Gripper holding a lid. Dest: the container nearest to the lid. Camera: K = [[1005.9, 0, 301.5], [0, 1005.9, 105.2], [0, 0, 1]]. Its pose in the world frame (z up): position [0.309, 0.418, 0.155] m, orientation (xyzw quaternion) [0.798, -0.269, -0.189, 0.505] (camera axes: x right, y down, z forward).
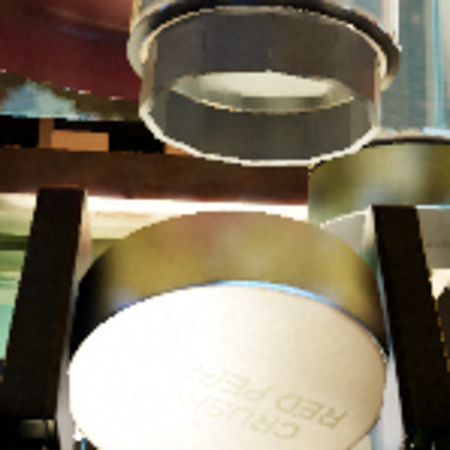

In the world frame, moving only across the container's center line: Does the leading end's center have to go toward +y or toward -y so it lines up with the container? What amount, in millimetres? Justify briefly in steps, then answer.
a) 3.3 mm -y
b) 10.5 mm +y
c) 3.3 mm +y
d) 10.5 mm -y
Move to the right ≈ 3.1 mm, along [0.74, -0.67, 0.00]
Move away from the viewer ≈ 1.7 mm, along [-0.67, -0.74, 0.00]
y: 3.1 × -0.67 + 1.7 × -0.74 = -3.3 mm
=> a
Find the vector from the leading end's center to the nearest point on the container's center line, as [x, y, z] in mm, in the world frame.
[1.2, -3.4, 0.0]
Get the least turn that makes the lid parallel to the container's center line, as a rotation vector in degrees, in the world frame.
[19, -21, 0]
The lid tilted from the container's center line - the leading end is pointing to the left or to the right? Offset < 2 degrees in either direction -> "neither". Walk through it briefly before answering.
Leading end at (229, 320)
10 mm back along its center line: (229, 379)
If it were straight, that would be at (224, 393)
The difference has a component of 3.9 px to the right
At about 7.46 px/mm, that's 3.9 / 7.46 = 0.5 mm
Its back end leans asin(0.5 / 10) = 3° that way, so its leading end points to the left
=> left
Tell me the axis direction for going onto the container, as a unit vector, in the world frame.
[0.00, 0.00, -1.00]
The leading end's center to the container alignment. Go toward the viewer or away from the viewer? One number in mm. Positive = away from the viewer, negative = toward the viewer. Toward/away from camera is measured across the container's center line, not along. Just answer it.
+1.7
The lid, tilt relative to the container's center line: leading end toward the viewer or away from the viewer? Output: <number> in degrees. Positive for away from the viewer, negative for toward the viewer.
+28
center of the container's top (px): (261, 121)
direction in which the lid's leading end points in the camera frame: [-0.06, -0.61, 0.79]
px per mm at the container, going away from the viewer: 2.6
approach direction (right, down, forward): [0.03, -0.91, 0.42]
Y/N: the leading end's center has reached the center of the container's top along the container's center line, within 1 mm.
no
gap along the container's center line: 31.4 mm
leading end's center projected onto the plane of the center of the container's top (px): (241, 116)
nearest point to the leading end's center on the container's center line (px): (251, 324)
